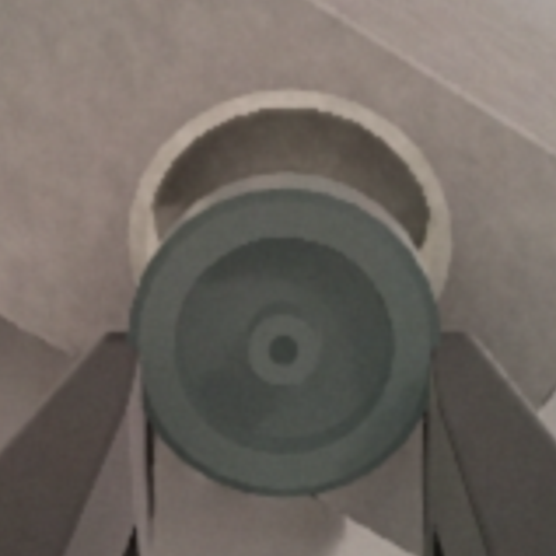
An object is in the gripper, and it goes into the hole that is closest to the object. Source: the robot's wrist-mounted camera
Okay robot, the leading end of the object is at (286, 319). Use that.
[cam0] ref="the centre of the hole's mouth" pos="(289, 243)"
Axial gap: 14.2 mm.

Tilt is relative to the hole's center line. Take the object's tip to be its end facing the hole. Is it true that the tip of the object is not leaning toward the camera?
Yes
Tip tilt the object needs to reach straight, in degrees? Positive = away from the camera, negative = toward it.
-14.6°
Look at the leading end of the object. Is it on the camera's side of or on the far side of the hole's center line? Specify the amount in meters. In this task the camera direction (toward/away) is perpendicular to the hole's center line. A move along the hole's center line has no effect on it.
0.0000 m
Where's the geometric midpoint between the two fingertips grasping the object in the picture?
(287, 399)
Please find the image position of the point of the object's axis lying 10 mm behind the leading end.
(284, 344)
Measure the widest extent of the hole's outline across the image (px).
286 px
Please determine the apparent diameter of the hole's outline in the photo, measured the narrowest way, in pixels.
264 px
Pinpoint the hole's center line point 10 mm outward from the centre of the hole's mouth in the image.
(287, 296)
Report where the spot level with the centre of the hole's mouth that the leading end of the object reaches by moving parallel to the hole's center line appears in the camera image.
(289, 243)
